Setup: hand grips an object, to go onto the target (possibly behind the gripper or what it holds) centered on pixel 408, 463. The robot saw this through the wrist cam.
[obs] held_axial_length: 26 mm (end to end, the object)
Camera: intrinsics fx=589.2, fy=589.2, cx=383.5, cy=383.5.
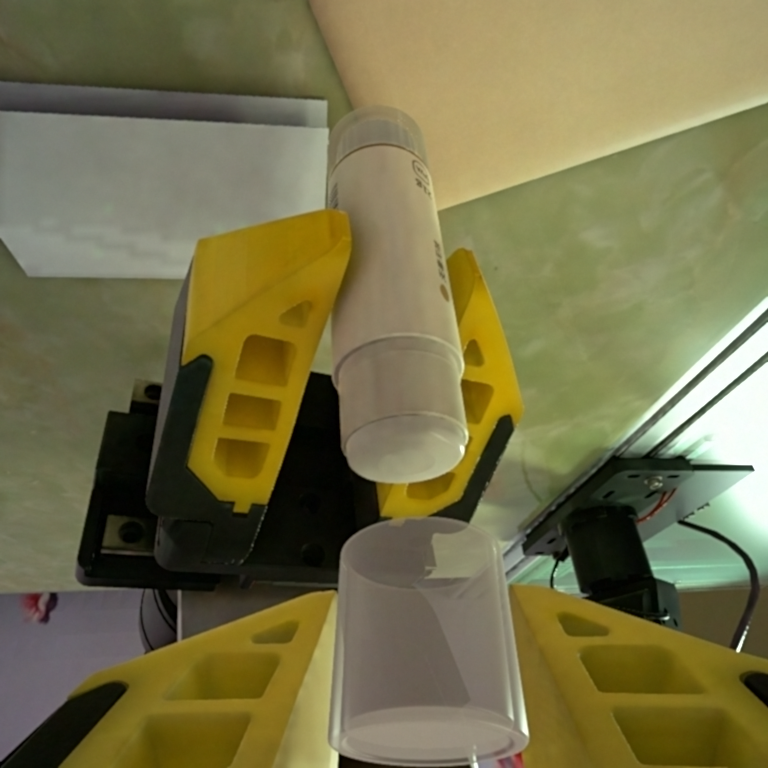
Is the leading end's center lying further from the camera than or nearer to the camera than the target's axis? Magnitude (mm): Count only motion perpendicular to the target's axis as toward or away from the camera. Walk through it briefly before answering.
Leading end at [420, 556], target at [408, 463]
Gap along the axis ≈ 16.2 mm
Pushed straight on, it lands at [409, 464]
Its miss has a component of 1.1 px further from the camera
Scale that way ≈ 2.51 px/mm
Offset = 1.1 / 2.51 = 0.4 mm
Final answer: 0.4 mm further
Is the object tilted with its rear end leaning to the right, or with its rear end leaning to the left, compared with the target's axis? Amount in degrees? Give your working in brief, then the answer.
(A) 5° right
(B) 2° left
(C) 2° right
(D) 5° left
Leading end at [420, 556]
20 mm back along its center line: [425, 694]
If it were straight, that would be at [438, 698]
The difference has a component of 11.7 px to the left
At about 7.25 px/mm, that's 11.7 / 7.25 = 1.6 mm
Its rear end leans asin(1.6 / 20) = 5° that way, so its leading end points to the right
Final answer: D
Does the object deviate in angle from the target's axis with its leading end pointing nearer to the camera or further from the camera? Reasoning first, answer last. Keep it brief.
If it were straight, the object would be seen about 73° from end-on
It's seen about 63° from end-on
Its rear end leans 73 - 63 = 10° nearer to the camera, so its leading end points further from the camera
Final answer: further
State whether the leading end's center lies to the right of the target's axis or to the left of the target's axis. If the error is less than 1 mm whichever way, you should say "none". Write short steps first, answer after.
Leading end at [420, 556], target at [408, 463]
Gap along the axis ≈ 16.2 mm
Pushed straight on, it lands at [409, 464]
Its miss has a component of 1.5 px to the right
Scale that way ≈ 5.75 px/mm
Offset = 1.5 / 5.75 = 0.3 mm
Final answer: none
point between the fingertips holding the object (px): [423, 614]
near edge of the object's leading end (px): [417, 515]
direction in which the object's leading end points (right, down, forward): [0.01, -0.73, 0.68]
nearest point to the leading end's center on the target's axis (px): [419, 556]
